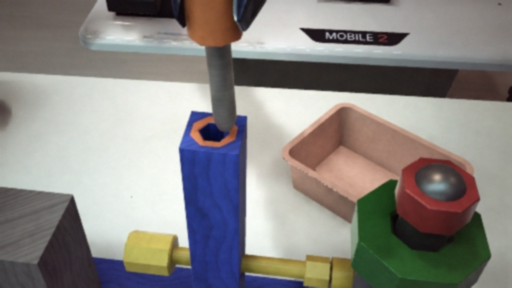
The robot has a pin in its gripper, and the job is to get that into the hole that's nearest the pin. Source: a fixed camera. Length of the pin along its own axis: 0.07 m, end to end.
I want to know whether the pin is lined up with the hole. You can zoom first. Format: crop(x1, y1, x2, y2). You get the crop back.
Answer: crop(120, 30, 270, 180)
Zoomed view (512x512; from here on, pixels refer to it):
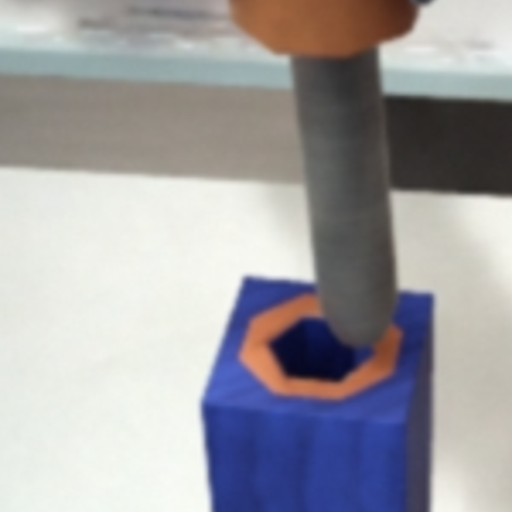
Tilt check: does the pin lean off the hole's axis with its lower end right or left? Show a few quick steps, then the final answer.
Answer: Lower end at (361, 332)
30 mm back along its center line: (341, 126)
If it were straight, that would be at (357, 131)
The difference has a component of 15.5 px left
At about 8.76 px/mm, that's 15.5 / 8.76 = 1.8 mm
Its back end leans asin(1.8 / 30) = 3° that way, so its lower end points right
=> Right
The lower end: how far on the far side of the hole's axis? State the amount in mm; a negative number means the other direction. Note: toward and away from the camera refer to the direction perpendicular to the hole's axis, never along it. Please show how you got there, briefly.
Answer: Lower end at (361, 332), hole at (321, 345)
Gap along the axis ≈ 6.0 mm
Pushed straight in, it lands at (362, 368)
Its miss has a component of 24.0 px towards the camera
Scale that way ≈ 5.09 px/mm
Offset = 24.0 / 5.09 = 4.7 mm
=> -4.7
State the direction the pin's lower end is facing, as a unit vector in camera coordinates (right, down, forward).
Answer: [0.04, 0.77, 0.64]
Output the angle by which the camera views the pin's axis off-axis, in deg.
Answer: 52°
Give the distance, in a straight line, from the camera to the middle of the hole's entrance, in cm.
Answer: 23.2 cm
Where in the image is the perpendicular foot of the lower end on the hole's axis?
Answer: (319, 309)
